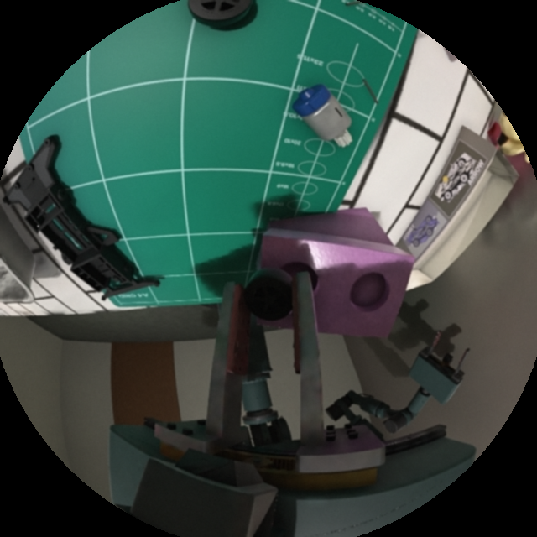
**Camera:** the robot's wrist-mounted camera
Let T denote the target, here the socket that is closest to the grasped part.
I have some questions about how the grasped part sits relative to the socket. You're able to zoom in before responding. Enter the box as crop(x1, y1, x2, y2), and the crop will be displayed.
crop(210, 200, 360, 350)
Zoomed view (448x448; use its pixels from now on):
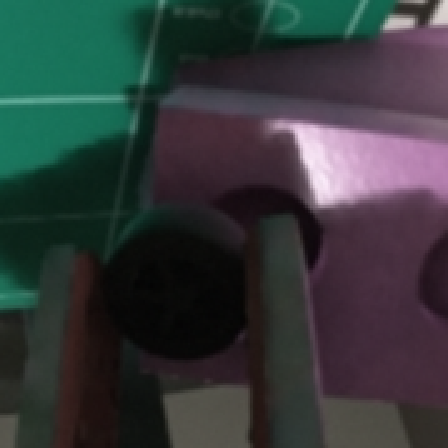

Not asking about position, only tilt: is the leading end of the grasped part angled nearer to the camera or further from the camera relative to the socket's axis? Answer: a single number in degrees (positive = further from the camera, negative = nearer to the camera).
-3
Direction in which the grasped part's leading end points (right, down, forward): [0.18, -0.37, 0.91]
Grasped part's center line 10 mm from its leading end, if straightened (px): [178, 293]
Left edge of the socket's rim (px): [189, 238]
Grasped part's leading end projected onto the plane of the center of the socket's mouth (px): [197, 235]
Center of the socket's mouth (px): [256, 251]
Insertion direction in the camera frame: [0.16, -0.31, 0.94]
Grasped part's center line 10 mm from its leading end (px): [177, 297]
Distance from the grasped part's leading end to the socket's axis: 12 mm
